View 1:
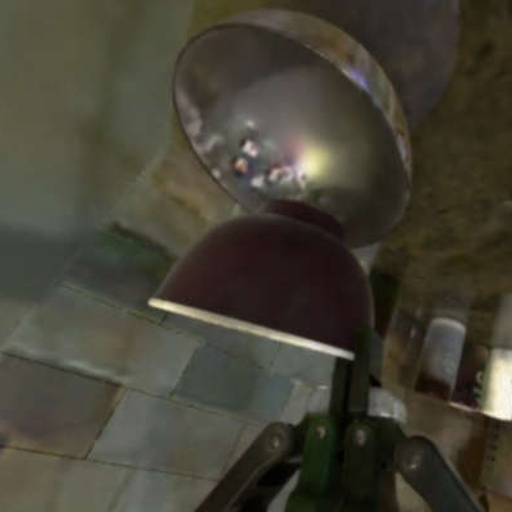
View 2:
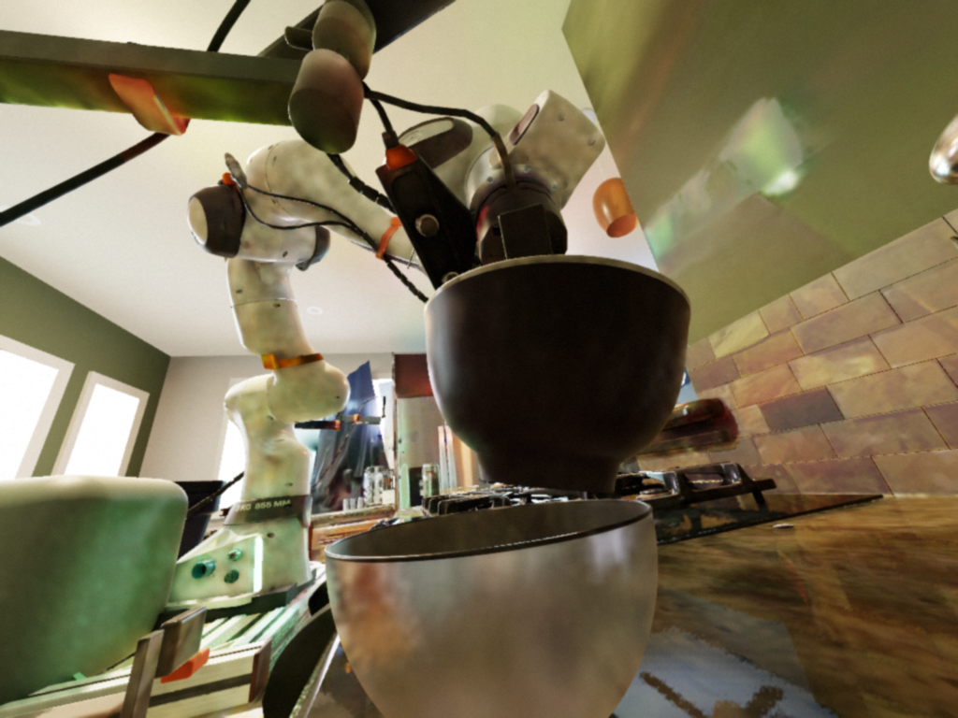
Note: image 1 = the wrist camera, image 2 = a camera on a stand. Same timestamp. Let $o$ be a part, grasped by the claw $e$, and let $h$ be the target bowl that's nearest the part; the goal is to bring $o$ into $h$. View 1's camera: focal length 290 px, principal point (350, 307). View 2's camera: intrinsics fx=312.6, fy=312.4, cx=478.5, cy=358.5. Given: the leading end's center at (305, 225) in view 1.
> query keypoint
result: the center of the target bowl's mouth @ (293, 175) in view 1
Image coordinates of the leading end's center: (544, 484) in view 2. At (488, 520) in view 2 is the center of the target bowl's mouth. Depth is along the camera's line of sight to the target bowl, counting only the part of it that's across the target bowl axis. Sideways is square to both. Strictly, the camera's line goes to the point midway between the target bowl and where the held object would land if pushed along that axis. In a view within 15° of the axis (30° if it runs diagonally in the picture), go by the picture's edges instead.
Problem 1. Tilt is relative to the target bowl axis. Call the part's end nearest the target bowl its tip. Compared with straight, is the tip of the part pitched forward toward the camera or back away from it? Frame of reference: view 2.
The tip is pitched back away from the camera.

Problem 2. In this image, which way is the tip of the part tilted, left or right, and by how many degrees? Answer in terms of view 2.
Left, 11 degrees

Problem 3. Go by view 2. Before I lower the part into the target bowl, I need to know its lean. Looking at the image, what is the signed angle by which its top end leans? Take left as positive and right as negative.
-11°

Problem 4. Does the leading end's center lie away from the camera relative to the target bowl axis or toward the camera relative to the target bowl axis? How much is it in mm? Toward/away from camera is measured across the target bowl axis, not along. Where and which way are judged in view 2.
Toward, 6.2 mm

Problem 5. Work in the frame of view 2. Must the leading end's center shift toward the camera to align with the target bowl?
No
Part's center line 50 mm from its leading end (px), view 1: (279, 306)
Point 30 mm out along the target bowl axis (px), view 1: (269, 220)
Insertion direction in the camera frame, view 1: [0.32, -0.88, 0.35]
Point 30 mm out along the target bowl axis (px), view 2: (480, 445)
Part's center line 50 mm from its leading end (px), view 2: (546, 365)
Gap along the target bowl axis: 10.9 mm
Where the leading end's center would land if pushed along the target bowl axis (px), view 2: (550, 514)
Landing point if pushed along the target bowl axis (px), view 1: (312, 210)
